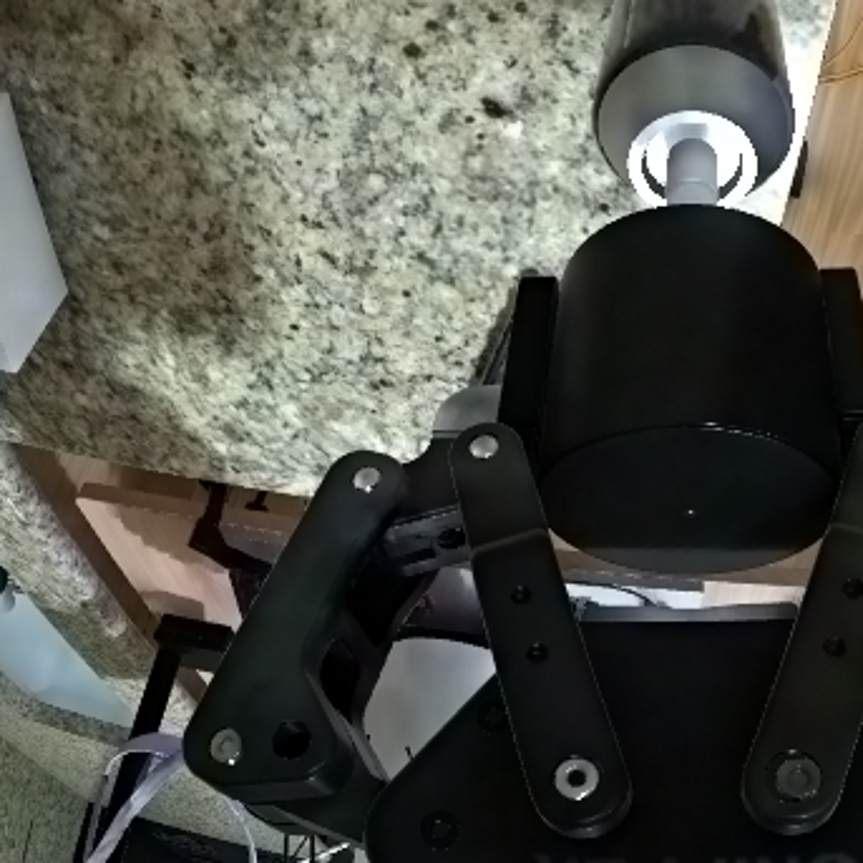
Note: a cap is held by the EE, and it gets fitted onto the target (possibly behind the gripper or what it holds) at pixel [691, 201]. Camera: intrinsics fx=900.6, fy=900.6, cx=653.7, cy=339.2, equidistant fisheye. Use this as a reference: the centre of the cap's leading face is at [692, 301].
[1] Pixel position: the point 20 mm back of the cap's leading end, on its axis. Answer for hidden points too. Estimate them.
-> [690, 383]
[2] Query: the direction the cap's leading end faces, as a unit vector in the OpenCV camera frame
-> [0.04, -0.77, 0.64]
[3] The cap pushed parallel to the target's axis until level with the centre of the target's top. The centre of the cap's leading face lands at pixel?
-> [693, 203]
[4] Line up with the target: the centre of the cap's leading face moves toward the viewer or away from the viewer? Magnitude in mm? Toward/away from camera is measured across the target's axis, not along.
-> 0 mm
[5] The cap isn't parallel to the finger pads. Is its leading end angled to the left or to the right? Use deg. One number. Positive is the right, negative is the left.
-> 1
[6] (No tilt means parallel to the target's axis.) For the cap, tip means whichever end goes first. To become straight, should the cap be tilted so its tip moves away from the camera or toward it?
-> It should be tilted so its tip moves away from the camera.
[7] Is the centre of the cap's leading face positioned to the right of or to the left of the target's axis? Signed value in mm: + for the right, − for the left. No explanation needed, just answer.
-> 0
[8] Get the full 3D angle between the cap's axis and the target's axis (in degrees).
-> 6
